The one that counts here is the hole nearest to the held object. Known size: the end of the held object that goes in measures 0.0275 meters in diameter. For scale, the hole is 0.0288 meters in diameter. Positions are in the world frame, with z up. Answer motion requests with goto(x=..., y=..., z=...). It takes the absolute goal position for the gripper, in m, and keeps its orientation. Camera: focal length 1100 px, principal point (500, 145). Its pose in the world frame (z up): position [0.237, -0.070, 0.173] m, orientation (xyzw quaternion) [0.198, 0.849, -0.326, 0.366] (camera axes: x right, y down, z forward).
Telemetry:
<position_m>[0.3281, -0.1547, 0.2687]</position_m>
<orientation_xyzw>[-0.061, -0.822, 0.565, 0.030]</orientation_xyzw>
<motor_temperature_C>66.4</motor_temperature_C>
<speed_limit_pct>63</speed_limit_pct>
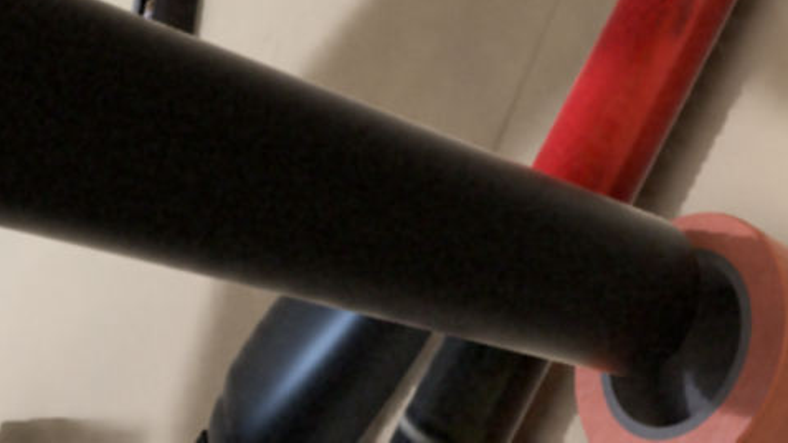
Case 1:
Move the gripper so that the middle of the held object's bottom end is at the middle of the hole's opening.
goto(x=0.3268, y=-0.1464, z=0.2640)

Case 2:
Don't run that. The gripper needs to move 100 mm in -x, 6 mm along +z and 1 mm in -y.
goto(x=0.2281, y=-0.1557, z=0.2747)

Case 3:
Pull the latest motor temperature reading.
66.4 C
